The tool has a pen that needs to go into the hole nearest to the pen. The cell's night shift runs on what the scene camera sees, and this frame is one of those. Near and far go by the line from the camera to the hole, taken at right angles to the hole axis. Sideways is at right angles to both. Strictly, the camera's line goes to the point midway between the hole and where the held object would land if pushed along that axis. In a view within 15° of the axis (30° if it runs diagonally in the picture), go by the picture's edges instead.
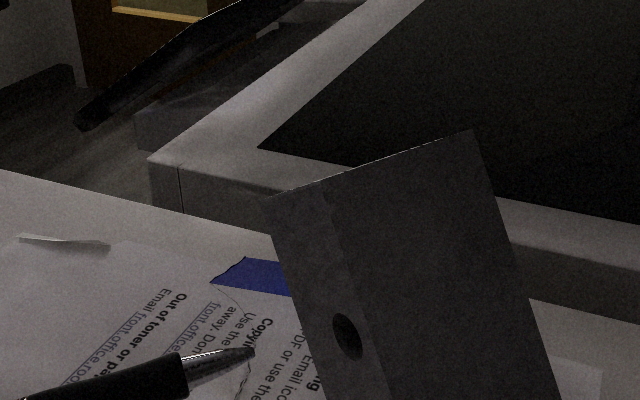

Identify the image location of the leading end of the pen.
(254, 351)

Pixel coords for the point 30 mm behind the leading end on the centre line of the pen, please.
(135, 389)

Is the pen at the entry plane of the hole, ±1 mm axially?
no

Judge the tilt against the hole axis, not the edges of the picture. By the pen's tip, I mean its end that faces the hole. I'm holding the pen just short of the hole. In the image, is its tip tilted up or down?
Down

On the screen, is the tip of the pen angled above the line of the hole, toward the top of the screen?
No

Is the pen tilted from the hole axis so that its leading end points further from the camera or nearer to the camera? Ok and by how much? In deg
nearer, 12.2°

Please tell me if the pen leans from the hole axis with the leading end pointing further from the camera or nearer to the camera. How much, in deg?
nearer, 12.2°

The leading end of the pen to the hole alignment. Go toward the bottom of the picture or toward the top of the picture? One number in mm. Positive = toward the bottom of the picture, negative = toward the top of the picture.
7.0

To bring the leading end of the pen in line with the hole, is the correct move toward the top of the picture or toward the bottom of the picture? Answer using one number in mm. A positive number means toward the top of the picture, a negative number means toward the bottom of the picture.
-7.0

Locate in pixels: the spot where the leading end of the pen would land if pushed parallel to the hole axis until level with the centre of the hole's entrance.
(343, 310)

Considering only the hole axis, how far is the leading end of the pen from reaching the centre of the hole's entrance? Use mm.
28.0 mm

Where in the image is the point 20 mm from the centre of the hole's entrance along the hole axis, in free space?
(286, 367)

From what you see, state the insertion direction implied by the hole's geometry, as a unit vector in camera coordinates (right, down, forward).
[0.83, -0.30, 0.48]

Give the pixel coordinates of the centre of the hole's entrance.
(347, 337)

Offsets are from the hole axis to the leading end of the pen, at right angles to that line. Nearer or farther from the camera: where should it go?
farther

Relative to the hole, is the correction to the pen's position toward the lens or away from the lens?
Away from the lens
